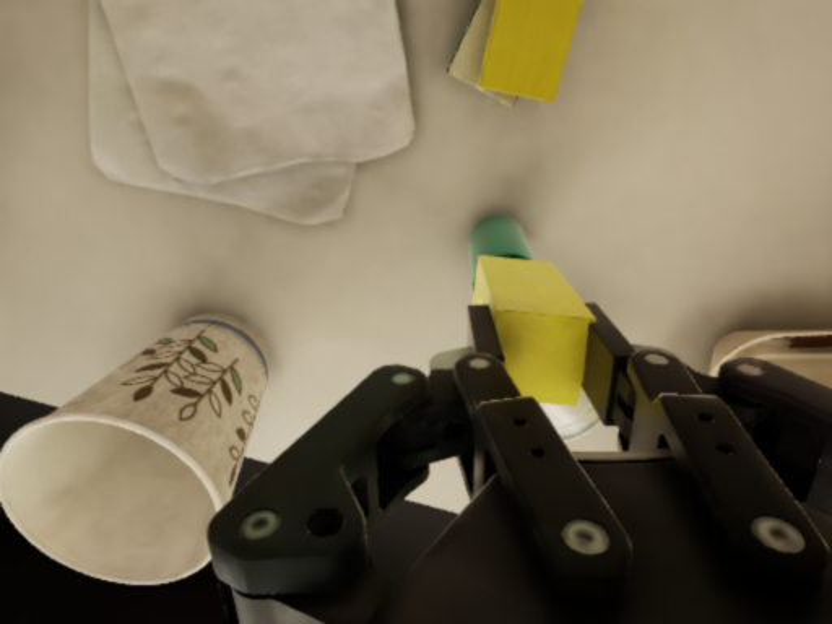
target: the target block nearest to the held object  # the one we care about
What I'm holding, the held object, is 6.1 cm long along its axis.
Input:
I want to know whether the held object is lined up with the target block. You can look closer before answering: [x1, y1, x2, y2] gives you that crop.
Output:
[390, 240, 630, 480]
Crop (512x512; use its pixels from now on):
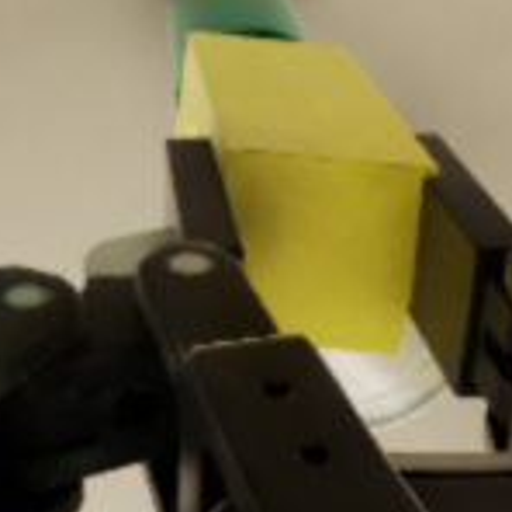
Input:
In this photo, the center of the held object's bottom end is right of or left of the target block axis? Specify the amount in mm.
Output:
0.0 mm
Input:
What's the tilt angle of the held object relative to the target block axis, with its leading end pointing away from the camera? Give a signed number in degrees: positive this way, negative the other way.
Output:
4
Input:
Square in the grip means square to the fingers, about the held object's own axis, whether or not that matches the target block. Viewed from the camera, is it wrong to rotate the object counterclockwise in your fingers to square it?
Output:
No
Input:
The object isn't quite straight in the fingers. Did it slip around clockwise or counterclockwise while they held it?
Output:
It slipped around clockwise, 7 degrees.
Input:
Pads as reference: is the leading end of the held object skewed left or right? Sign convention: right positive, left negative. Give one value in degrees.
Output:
1
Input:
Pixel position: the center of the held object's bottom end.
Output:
[254, 113]
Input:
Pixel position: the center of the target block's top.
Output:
[251, 100]
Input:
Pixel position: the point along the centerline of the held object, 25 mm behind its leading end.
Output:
[275, 161]
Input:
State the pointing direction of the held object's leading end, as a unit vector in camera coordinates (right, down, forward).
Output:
[0.03, -0.36, 0.93]
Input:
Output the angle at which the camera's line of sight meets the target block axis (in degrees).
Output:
24°
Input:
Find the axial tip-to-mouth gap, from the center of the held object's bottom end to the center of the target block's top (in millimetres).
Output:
2.6 mm
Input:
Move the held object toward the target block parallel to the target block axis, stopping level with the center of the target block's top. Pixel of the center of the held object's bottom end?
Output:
[253, 107]
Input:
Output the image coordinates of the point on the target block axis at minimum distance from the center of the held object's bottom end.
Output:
[252, 105]
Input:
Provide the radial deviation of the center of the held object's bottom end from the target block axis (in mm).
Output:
1.6 mm
